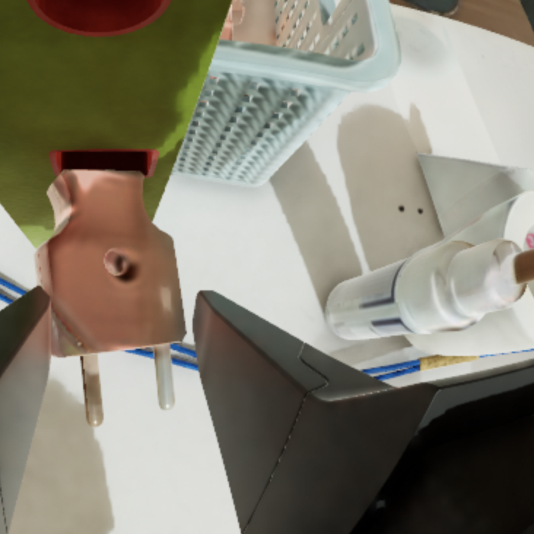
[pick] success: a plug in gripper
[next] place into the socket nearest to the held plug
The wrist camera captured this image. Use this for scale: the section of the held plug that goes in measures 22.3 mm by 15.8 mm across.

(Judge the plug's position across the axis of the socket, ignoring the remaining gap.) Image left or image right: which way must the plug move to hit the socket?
Image right

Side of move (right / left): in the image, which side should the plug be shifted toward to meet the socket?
Right

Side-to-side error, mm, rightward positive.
-2.6 mm

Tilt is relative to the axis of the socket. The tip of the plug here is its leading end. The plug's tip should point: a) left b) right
b

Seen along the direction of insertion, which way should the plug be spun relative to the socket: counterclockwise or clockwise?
It should be spun counterclockwise.

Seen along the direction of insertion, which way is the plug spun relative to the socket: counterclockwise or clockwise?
It's spun clockwise.

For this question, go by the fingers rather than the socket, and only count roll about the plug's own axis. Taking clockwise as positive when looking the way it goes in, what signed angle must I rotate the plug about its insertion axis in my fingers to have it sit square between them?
-17°

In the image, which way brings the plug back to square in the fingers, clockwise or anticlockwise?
anticlockwise
